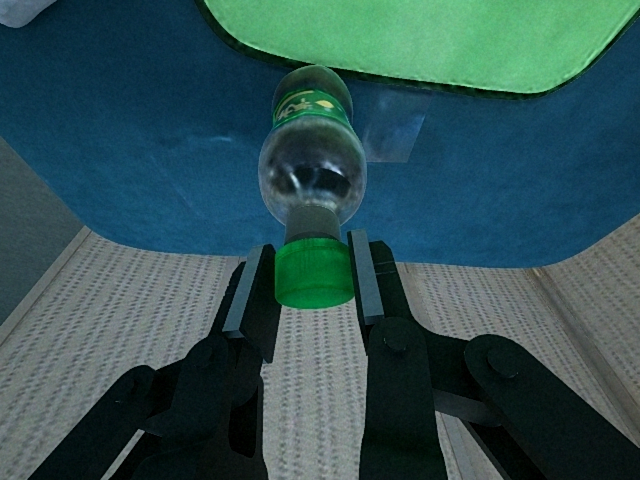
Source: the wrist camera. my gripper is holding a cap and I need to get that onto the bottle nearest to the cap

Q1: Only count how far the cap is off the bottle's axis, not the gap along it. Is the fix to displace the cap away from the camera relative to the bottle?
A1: Yes

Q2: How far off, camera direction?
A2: 5.4 mm too close to the camera.

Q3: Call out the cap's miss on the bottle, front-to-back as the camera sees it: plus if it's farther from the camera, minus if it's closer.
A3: -5.4 mm

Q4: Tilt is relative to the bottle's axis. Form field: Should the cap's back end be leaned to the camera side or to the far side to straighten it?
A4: The back end should be leaned 10.4° to the camera side.

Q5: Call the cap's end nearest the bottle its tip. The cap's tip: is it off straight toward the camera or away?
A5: Toward, by 10.4°.

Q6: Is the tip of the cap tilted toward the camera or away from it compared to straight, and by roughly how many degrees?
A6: Toward the camera, 10.4°

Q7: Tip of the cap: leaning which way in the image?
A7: Left
